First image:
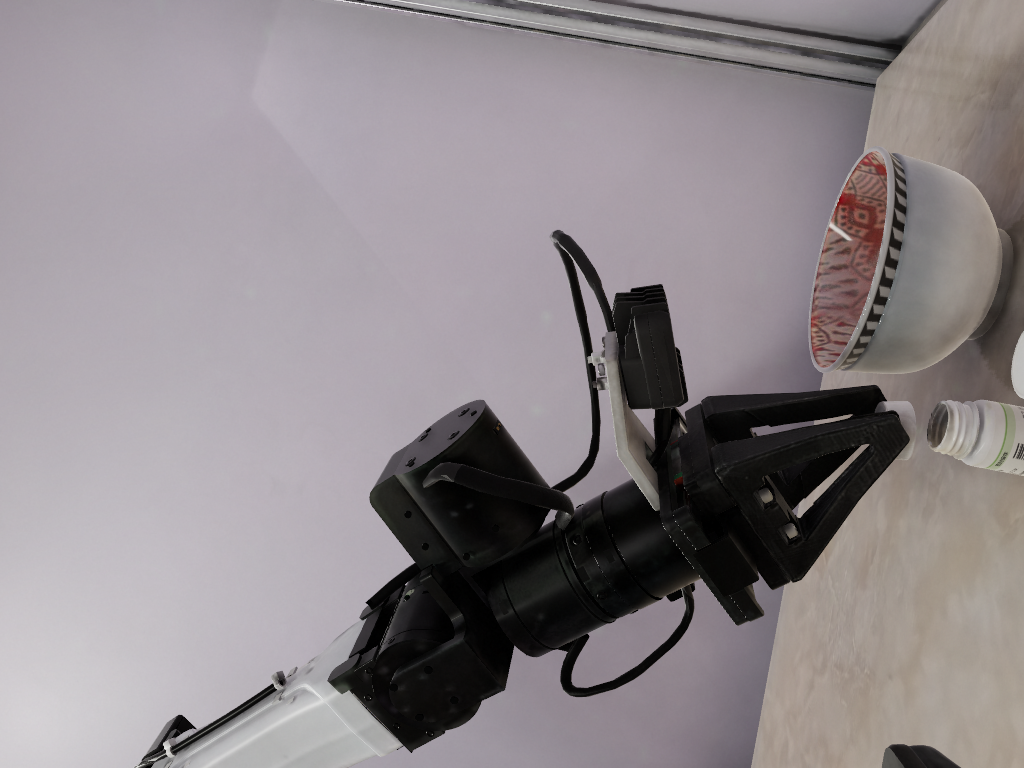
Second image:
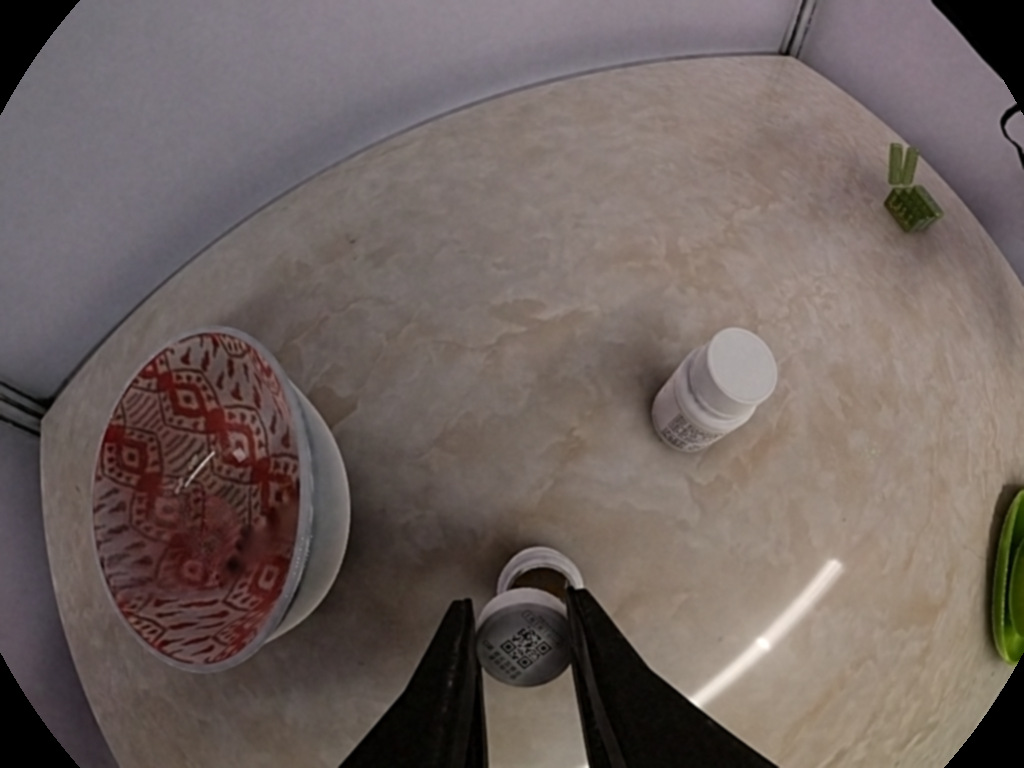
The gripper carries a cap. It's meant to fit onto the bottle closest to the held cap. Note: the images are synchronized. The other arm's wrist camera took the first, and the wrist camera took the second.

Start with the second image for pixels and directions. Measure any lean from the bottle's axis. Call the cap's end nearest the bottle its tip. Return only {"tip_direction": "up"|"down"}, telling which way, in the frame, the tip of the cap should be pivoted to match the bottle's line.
{"tip_direction": "down"}
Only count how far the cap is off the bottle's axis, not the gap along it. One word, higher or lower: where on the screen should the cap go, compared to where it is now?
higher
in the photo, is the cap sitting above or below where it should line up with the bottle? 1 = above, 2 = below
2
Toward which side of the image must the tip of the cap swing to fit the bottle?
Right
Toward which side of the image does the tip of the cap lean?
Left
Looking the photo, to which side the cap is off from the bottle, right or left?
Left
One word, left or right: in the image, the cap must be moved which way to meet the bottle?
right
